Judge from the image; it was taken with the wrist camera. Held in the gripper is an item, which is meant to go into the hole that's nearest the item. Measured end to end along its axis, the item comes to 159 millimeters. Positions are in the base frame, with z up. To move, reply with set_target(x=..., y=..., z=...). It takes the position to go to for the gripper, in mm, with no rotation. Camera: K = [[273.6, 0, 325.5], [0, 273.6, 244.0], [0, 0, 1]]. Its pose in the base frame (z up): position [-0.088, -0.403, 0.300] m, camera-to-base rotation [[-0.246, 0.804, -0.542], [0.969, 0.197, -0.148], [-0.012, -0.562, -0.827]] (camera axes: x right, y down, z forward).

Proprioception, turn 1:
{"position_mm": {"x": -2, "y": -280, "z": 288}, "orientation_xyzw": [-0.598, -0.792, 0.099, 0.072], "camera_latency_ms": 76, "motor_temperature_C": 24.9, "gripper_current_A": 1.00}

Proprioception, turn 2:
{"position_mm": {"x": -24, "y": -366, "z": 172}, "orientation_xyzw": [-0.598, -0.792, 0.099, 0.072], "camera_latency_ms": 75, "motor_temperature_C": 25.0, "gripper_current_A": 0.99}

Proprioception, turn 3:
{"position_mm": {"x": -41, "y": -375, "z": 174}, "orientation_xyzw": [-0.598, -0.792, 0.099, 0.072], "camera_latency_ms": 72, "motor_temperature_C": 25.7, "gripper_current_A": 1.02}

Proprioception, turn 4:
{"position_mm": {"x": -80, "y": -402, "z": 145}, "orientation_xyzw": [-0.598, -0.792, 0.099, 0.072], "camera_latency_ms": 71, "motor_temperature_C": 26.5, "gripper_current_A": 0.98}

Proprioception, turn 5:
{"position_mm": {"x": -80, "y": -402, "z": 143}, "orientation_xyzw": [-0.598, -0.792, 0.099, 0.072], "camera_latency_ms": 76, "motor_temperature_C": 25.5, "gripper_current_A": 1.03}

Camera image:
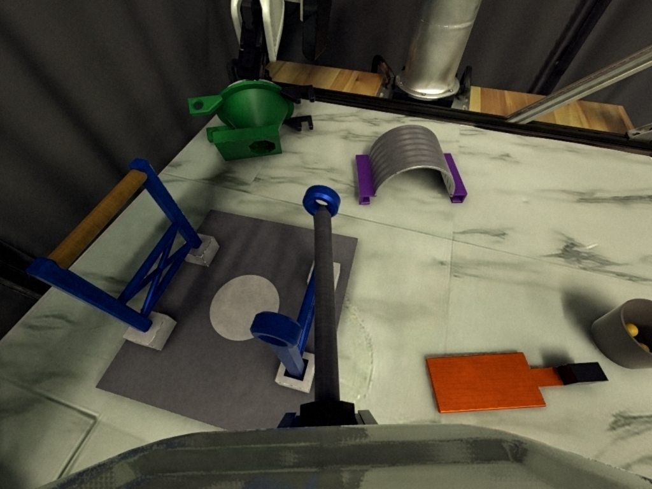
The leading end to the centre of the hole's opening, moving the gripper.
set_target(x=-82, y=-405, z=139)
